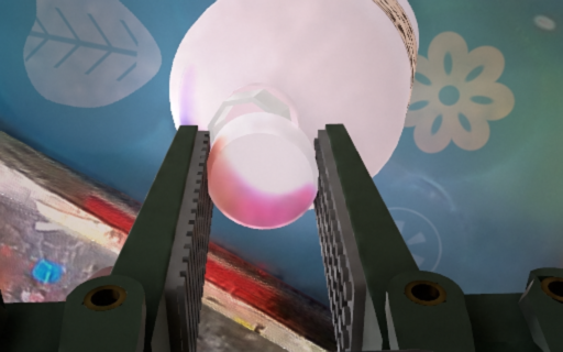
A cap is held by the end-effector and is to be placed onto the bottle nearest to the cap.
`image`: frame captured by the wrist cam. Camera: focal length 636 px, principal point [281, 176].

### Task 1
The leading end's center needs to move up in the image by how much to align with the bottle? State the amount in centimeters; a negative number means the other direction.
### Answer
0.4
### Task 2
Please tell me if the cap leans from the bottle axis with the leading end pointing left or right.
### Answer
left
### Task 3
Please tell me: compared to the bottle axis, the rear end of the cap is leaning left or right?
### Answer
right
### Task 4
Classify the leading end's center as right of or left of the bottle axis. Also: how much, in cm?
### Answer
0.7 cm right
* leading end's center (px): [262, 161]
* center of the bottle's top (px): [246, 136]
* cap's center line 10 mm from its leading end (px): [262, 173]
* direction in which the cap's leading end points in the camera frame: [-0.03, -0.30, 0.95]
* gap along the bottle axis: 0.8 cm
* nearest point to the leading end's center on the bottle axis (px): [237, 144]
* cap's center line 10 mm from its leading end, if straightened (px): [252, 173]
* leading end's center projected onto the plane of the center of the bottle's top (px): [269, 152]
